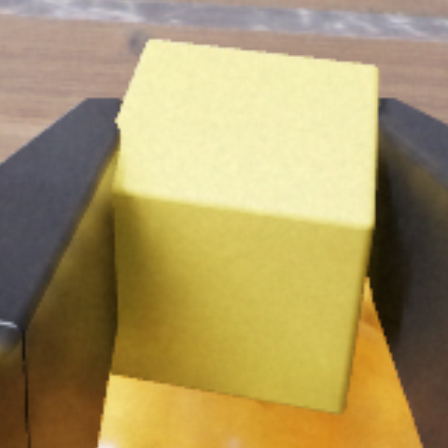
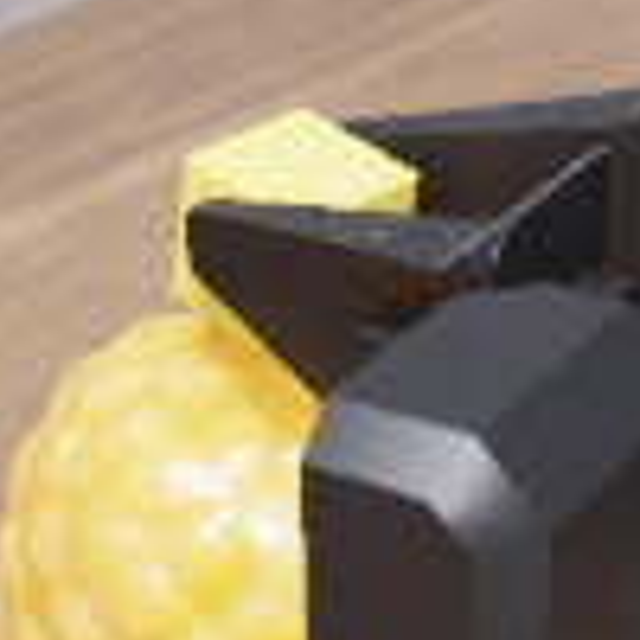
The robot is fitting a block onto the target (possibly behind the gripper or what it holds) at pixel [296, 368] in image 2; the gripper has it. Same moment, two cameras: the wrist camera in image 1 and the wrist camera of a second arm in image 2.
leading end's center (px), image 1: (234, 303)
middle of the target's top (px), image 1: (246, 398)
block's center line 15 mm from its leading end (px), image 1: (241, 195)
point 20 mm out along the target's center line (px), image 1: (253, 263)
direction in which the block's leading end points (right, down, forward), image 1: [-0.01, 0.86, 0.50]
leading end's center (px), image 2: (282, 305)
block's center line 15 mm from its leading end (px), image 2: (293, 220)
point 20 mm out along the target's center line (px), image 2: (310, 260)
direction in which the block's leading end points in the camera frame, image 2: [-0.01, 0.74, 0.68]
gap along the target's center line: 11.3 mm
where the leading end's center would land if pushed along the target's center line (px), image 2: (275, 365)
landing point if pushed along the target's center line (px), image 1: (231, 375)
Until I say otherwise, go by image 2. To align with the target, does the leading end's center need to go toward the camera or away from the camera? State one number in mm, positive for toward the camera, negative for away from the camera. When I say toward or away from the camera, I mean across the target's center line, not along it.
0.4
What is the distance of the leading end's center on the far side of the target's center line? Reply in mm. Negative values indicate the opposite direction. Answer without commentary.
0.4
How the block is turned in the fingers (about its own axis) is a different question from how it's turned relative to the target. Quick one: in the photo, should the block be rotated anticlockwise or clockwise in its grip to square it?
It should be rotated anticlockwise in its grip.
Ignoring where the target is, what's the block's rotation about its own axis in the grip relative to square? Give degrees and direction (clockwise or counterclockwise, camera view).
12° clockwise
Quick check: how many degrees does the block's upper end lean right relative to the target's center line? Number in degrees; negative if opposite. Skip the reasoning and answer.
1
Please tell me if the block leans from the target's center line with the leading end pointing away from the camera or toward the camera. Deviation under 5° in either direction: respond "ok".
ok
